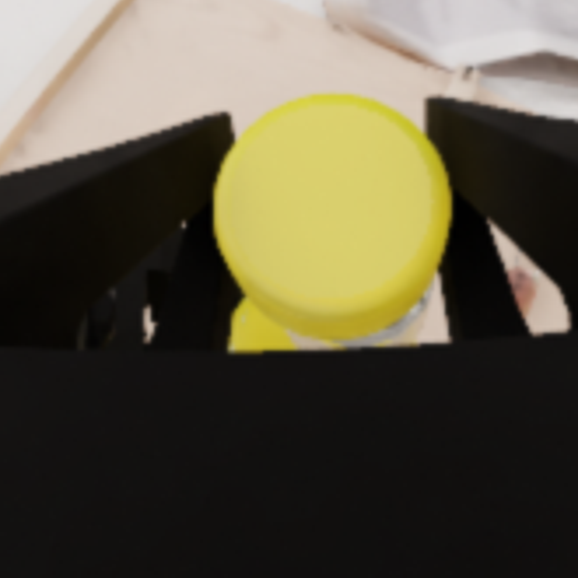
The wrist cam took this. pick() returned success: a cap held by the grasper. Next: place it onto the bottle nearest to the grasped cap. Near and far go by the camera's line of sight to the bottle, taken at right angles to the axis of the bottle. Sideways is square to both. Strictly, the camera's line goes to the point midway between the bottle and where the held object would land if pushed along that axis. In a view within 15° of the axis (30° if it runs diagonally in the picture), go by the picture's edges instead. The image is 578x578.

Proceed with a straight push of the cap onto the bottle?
Not yet. Swing the cap's rear end 5° to the right and 10° further from the camera, pivoting on its bottom. Move the cap 6.8 mm to the right and 7.9 mm further from the camera. Then guide it straight on.
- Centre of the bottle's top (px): (367, 266)
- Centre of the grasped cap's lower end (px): (335, 235)
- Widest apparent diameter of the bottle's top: 133 px
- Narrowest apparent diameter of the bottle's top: 125 px
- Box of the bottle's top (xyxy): [301, 206, 432, 331]
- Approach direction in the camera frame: [0.07, 0.47, 0.88]
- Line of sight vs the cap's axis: 15°
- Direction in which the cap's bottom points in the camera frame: [0.23, 0.35, 0.91]
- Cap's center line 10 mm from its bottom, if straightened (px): (344, 206)
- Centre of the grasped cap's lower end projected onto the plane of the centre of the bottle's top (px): (318, 290)
